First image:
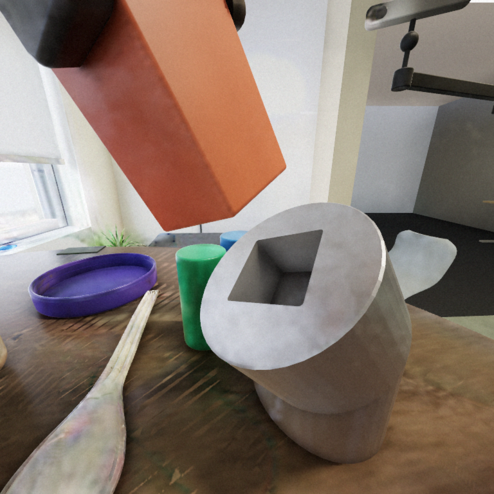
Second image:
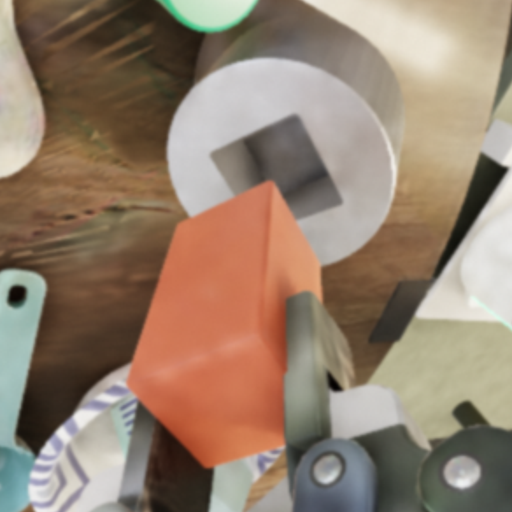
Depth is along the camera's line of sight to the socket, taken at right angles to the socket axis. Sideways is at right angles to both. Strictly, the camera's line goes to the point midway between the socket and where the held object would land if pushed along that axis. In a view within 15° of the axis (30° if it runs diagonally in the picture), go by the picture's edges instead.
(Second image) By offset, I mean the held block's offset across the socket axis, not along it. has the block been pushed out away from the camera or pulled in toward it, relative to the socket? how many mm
pushed out away from the camera, 2.2 mm
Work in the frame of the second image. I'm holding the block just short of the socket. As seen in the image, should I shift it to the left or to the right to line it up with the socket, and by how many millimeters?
To the left, 1.0 mm
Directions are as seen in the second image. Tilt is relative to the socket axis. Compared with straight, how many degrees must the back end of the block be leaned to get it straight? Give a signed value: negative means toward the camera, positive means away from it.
+8°
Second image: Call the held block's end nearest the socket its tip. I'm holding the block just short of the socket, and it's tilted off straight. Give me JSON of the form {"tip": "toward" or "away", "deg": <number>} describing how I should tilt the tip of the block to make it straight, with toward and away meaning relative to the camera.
{"tip": "toward", "deg": 8}
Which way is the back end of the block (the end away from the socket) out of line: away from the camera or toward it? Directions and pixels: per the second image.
Toward it
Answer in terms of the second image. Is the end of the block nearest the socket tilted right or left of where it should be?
left
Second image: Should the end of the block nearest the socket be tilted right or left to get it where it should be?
right
